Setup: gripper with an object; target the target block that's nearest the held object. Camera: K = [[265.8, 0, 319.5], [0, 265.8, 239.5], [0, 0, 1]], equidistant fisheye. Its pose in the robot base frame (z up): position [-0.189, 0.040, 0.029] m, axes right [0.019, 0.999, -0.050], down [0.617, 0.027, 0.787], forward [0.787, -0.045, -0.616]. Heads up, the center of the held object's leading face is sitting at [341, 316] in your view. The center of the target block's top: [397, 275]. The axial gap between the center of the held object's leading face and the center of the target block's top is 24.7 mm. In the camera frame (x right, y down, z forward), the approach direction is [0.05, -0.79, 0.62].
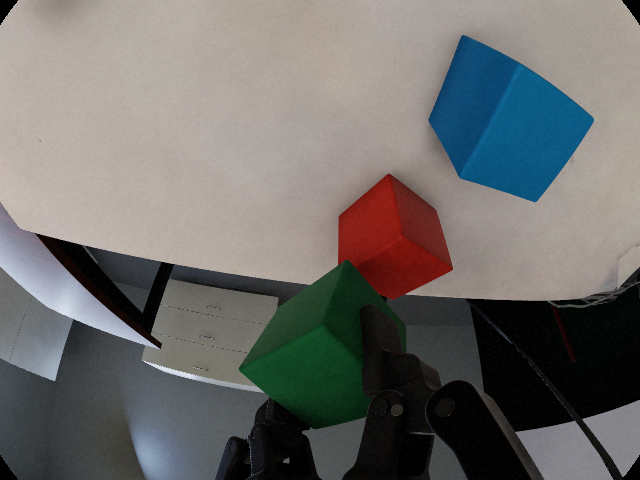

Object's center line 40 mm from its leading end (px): [323, 373]
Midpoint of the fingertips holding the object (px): [332, 335]
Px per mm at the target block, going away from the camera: 0.9
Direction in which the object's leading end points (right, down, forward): [0.24, -0.35, 0.90]
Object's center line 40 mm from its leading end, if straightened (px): [339, 392]
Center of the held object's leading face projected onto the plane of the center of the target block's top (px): [341, 276]
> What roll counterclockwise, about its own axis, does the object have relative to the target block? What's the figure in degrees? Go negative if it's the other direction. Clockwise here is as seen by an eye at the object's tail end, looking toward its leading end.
-7
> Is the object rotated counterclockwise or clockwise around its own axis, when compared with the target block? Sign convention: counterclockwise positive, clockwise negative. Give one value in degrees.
-7
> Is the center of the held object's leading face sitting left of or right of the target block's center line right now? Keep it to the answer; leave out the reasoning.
Left
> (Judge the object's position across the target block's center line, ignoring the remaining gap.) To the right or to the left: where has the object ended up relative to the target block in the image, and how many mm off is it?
To the left, 32 mm
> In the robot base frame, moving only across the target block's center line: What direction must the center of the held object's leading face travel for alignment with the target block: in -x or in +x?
-x
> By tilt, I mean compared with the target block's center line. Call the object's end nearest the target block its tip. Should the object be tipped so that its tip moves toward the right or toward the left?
Its tip should move toward the left.
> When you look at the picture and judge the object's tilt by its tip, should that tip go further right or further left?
The tip should go further left.
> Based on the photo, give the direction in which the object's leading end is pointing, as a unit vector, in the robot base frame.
[0.50, 0.19, -0.85]
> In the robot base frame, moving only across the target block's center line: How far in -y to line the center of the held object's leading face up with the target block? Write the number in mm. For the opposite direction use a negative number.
-32
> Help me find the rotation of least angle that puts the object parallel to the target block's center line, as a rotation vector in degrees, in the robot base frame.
[-12, 30, 0]
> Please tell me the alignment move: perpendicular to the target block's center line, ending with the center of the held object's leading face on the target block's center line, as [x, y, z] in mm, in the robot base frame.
[-2.8, 31.8, 0.0]
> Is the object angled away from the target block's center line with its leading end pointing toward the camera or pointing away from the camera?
Away
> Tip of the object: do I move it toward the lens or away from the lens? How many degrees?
Toward the lens, 32°
